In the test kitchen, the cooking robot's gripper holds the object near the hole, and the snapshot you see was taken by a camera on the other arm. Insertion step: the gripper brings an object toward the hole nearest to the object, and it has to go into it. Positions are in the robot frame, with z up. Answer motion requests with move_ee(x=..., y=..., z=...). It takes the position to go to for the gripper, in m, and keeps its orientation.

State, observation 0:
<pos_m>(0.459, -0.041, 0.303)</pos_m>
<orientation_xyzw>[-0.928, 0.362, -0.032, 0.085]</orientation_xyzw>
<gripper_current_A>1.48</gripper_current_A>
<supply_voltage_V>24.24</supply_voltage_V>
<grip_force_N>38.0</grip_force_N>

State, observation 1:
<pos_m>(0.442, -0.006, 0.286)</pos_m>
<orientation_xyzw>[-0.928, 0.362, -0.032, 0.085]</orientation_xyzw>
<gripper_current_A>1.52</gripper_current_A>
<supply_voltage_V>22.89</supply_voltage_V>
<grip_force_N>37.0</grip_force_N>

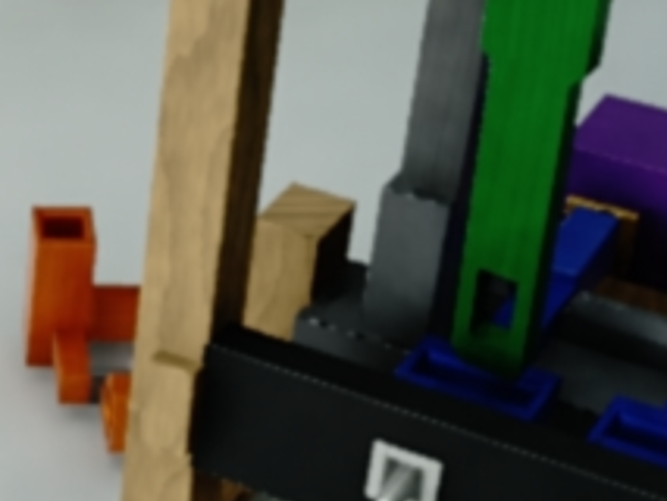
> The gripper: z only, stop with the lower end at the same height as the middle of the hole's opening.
move_ee(x=0.442, y=-0.006, z=0.285)
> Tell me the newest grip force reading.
37.0 N
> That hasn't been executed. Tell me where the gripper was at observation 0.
(0.459, -0.041, 0.303)
